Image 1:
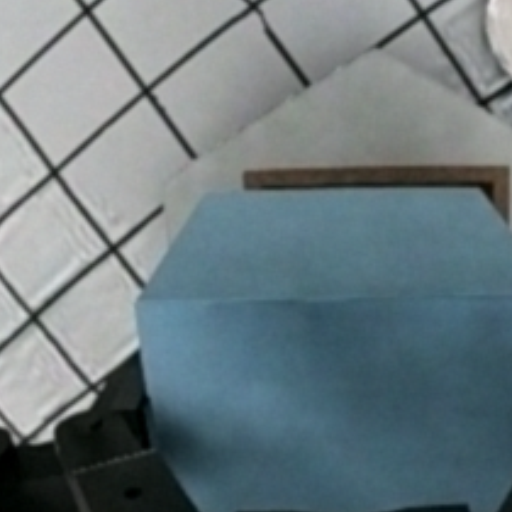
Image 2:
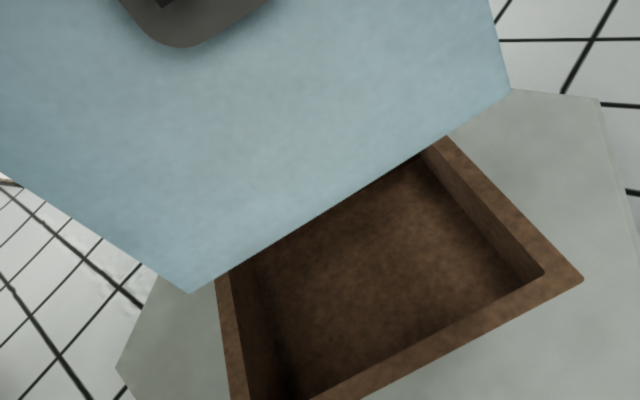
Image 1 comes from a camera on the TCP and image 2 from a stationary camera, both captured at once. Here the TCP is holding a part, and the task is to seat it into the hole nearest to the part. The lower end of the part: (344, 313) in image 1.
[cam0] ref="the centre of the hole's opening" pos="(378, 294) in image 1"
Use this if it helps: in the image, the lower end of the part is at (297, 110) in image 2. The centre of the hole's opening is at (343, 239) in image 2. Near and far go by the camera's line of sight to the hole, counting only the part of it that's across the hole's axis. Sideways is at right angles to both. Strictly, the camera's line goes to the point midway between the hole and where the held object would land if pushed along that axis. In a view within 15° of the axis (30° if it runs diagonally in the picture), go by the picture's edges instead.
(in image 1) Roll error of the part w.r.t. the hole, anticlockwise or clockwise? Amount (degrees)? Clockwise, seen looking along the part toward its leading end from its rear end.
1° clockwise
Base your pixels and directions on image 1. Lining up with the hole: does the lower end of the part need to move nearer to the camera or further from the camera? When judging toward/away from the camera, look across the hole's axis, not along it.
Further
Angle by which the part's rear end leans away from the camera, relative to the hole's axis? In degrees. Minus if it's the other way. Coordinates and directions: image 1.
4
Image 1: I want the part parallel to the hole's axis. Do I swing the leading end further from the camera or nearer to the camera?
Further
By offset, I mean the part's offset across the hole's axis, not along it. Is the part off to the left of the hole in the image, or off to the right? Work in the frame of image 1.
It's off to the left.
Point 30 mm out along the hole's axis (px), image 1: (384, 328)
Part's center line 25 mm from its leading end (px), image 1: (346, 357)
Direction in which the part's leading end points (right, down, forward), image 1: [-0.03, -0.40, 0.91]
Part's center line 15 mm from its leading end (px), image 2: (263, 62)
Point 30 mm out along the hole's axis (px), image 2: (295, 169)
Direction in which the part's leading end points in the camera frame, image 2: [0.47, 0.57, 0.67]
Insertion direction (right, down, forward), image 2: [0.41, 0.61, 0.67]
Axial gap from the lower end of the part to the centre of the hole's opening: 37 mm
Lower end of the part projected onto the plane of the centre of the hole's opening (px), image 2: (352, 201)
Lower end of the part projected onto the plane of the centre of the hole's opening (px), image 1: (343, 274)
